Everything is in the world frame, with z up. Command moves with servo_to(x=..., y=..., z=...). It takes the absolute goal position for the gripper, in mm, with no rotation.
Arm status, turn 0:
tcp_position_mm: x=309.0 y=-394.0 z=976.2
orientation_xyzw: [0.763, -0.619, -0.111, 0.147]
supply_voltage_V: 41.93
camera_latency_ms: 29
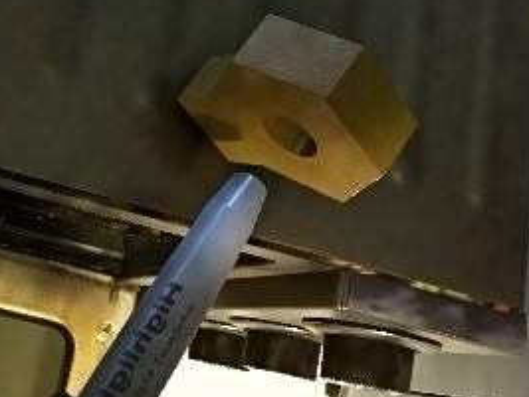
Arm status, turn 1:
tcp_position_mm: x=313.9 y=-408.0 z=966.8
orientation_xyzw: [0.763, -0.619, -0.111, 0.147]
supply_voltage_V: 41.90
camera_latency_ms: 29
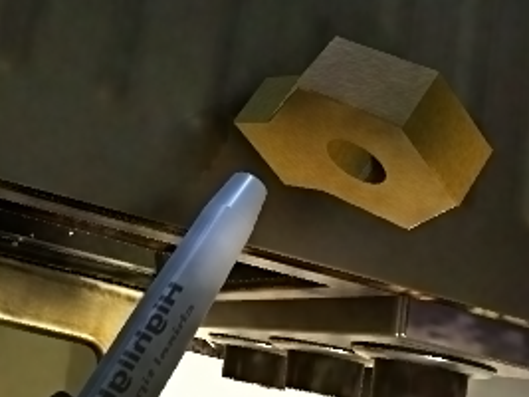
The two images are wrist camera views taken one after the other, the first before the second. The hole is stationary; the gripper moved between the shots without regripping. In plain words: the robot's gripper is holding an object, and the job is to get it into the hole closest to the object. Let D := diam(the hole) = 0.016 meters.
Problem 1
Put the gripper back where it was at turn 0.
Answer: servo_to(x=309.0, y=-394.0, z=976.2)
